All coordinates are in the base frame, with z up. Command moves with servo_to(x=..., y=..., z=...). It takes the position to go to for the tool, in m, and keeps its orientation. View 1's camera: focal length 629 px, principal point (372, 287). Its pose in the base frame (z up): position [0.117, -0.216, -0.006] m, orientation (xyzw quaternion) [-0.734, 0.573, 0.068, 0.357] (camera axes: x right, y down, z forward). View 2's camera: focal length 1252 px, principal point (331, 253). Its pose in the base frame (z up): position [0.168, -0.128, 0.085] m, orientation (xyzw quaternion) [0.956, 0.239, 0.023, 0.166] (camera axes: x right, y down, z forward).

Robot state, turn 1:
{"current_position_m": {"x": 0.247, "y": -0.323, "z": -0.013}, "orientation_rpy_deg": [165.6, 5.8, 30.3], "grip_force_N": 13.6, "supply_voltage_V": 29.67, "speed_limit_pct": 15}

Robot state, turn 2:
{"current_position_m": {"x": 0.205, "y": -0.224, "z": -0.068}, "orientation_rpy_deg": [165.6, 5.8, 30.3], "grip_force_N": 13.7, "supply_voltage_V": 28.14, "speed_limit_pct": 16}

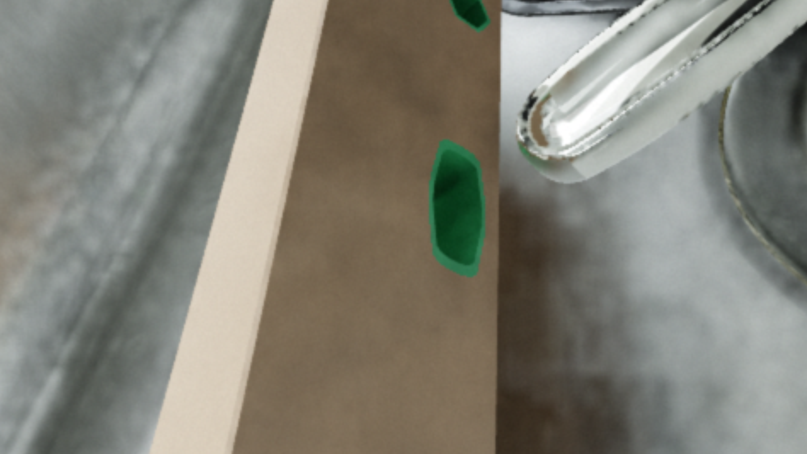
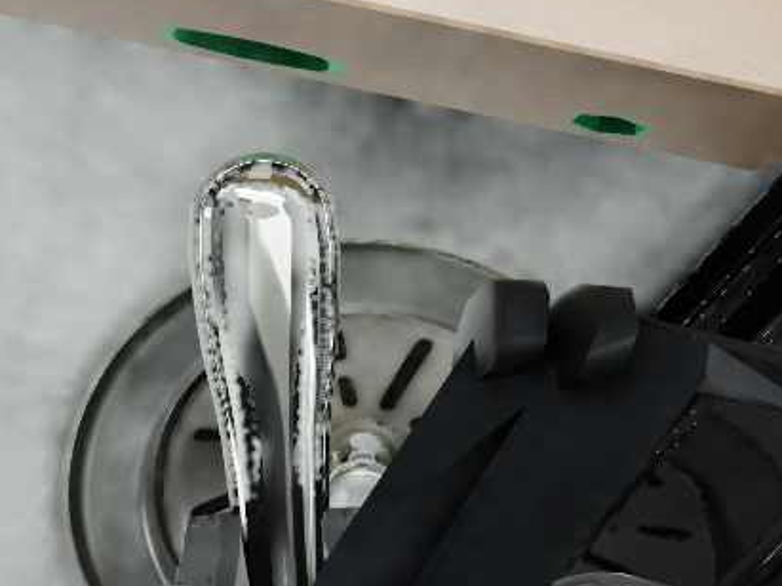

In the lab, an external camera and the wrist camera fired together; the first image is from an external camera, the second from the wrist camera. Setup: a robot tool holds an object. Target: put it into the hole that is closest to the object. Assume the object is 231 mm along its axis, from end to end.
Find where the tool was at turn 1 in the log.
{"x": 0.247, "y": -0.323, "z": -0.013}
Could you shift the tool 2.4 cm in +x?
servo_to(x=0.229, y=-0.224, z=-0.068)
